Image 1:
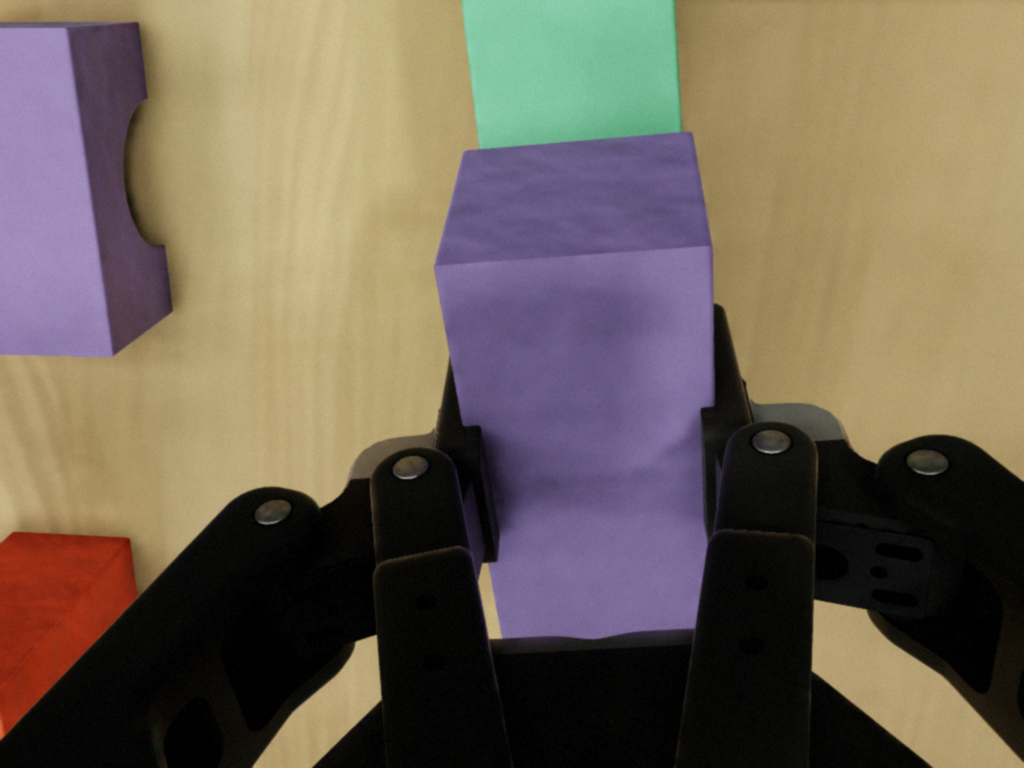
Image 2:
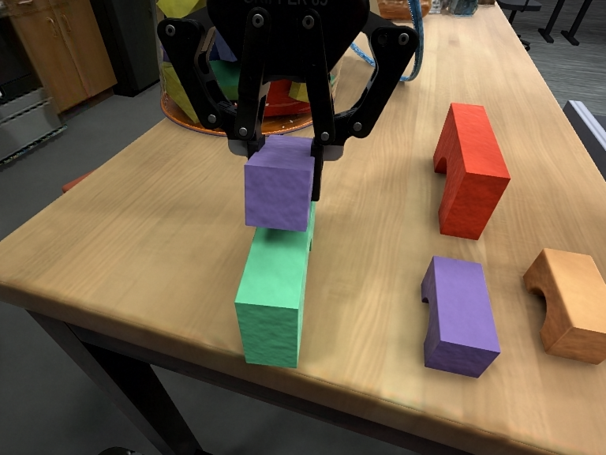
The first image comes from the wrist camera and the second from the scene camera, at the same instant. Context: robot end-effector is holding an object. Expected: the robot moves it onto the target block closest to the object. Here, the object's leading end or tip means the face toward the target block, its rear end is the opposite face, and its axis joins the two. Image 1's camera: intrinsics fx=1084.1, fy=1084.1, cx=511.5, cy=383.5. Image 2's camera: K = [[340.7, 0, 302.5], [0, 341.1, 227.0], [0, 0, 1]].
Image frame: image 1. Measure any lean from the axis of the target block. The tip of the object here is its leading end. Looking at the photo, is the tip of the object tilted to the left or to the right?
To the left.

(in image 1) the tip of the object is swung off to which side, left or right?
left

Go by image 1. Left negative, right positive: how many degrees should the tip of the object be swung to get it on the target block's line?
2°

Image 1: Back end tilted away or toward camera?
away

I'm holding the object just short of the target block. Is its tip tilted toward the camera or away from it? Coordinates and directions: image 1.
Toward the camera.

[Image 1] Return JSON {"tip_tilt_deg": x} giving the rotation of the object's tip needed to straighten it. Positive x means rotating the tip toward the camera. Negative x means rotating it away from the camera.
{"tip_tilt_deg": -15}
